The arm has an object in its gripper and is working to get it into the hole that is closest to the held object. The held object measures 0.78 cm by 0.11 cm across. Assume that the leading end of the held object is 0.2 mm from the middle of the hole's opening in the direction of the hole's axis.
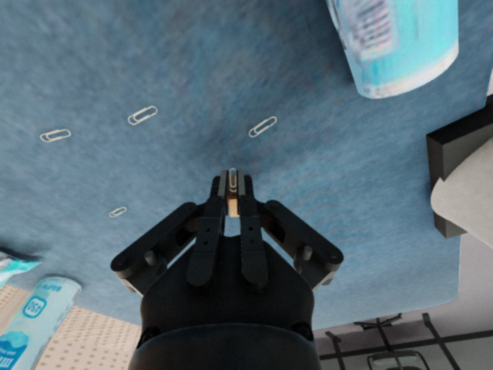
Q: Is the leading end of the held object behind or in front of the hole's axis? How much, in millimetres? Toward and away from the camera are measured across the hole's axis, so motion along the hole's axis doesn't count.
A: behind, 4.6 mm
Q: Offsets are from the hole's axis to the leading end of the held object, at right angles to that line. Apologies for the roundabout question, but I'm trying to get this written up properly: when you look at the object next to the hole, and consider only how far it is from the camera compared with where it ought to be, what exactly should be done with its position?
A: Move it closer to the camera
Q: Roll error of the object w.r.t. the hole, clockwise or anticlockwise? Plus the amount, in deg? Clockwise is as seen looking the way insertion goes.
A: Can't tell exactly from this view: somewhere between 9.0° clockwise and 34.0° anticlockwise. A closer look or another angle would help.
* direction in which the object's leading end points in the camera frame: [0.00, 0.75, 0.66]
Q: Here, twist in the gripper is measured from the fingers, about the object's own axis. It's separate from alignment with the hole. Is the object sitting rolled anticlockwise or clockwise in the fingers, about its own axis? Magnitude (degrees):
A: Hard to tell from this view: somewhere between 4.0° clockwise and 40.0° anticlockwise. A closer look or another angle would help.
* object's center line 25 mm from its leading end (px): x=232, y=171
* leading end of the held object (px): x=233, y=191
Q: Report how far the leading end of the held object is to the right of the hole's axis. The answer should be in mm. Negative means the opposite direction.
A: -3.0
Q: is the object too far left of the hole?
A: yes
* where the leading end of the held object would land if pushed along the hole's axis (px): x=233, y=191
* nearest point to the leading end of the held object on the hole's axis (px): x=236, y=194
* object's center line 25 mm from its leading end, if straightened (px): x=232, y=171
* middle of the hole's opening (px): x=236, y=194
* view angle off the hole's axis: 47.6°
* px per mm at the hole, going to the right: 1.0
